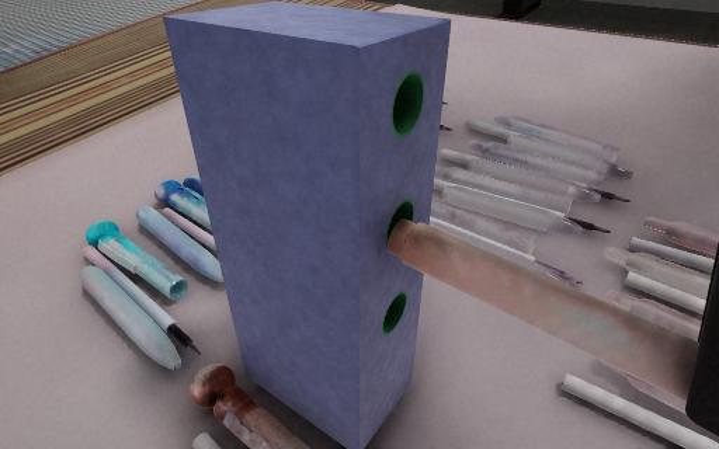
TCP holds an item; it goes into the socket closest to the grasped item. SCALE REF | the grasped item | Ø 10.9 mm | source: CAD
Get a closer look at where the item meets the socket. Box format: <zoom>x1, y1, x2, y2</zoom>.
<zoom>330, 110, 570, 350</zoom>
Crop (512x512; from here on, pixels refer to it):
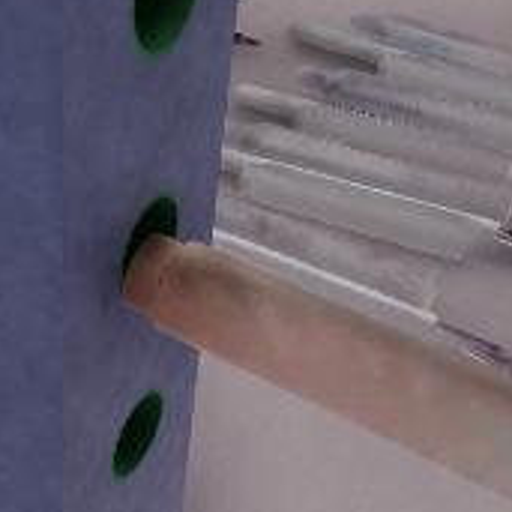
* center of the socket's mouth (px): [150, 247]
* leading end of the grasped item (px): [143, 269]
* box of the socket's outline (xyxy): [122, 197, 177, 296]
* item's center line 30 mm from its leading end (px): [394, 385]
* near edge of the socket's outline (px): [129, 238]
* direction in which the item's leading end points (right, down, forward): [-0.81, -0.38, 0.44]
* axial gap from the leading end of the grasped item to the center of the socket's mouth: 1.2 mm
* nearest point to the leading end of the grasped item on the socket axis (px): [159, 250]
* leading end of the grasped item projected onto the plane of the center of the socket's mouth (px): [134, 266]

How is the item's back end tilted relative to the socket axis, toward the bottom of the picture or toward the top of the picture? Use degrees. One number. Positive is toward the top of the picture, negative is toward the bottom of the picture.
-3

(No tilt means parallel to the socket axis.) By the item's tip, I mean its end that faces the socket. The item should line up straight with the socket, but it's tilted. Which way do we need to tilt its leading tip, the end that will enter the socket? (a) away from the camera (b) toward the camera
a

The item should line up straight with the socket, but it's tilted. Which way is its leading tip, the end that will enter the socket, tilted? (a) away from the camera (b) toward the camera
b

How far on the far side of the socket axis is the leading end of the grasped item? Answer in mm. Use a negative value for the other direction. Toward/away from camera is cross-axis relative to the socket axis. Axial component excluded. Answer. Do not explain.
-2.4

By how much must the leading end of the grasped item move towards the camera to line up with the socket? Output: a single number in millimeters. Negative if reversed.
-2.4
